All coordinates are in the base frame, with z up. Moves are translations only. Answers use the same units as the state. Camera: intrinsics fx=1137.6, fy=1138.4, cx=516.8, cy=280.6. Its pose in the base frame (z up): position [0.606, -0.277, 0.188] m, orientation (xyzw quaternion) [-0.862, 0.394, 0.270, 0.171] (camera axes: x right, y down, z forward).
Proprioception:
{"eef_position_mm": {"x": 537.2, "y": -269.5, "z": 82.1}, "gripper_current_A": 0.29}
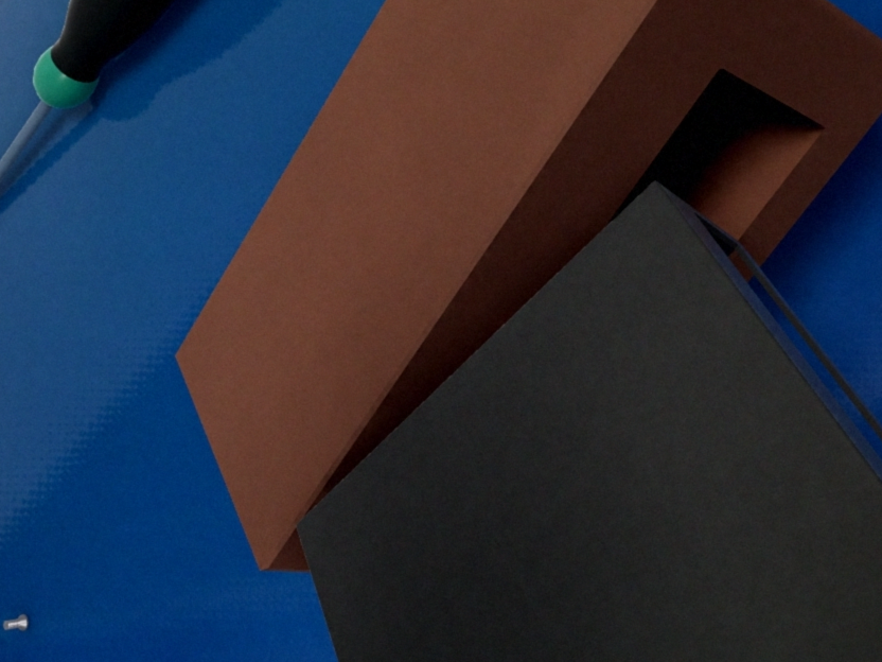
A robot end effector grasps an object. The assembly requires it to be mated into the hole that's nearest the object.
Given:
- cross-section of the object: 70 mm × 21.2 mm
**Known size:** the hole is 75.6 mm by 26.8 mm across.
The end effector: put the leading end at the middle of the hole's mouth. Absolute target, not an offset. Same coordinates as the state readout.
{"x": 549.1, "y": -263.8, "z": 59.4}

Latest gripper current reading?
0.29 A
